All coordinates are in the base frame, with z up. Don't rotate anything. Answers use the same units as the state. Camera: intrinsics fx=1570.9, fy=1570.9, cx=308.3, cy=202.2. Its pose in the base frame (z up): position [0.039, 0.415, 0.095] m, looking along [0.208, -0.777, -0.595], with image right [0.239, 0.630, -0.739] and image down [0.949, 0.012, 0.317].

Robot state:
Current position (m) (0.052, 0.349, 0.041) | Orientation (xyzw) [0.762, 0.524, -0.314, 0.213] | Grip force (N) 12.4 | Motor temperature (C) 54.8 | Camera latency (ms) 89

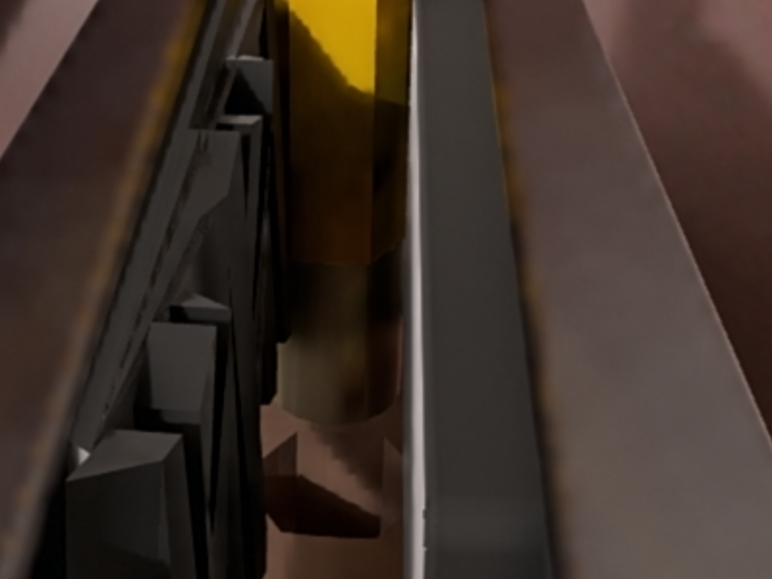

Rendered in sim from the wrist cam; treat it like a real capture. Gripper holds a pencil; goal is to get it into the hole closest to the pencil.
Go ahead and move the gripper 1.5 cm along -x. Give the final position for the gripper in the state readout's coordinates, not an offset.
(0.037, 0.349, 0.041)
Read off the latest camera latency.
89 ms
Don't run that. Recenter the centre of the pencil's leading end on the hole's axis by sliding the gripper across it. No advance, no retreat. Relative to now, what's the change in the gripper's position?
(0.000, 0.000, 0.000)
